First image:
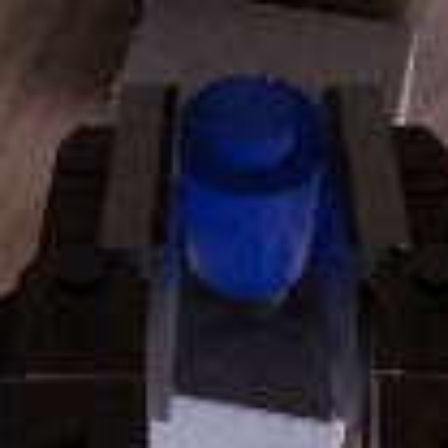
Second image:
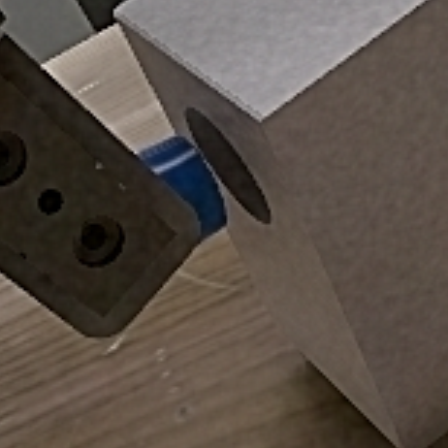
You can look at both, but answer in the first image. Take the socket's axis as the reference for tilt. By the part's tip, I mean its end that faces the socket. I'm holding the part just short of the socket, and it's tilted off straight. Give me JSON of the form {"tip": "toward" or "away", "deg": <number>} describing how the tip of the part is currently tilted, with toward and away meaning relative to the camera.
{"tip": "away", "deg": 9}
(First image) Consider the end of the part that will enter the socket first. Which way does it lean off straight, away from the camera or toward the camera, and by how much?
Away from the camera, 9°
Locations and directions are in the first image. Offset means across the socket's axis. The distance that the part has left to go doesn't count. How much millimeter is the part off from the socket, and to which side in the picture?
5.0 mm to the right
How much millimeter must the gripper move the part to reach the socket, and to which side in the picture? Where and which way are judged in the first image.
5.0 mm to the left
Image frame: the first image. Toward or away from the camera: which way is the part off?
Away from the camera
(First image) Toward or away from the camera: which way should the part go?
Toward the camera
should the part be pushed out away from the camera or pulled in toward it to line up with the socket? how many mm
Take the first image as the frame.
pulled in toward the camera, 2.0 mm
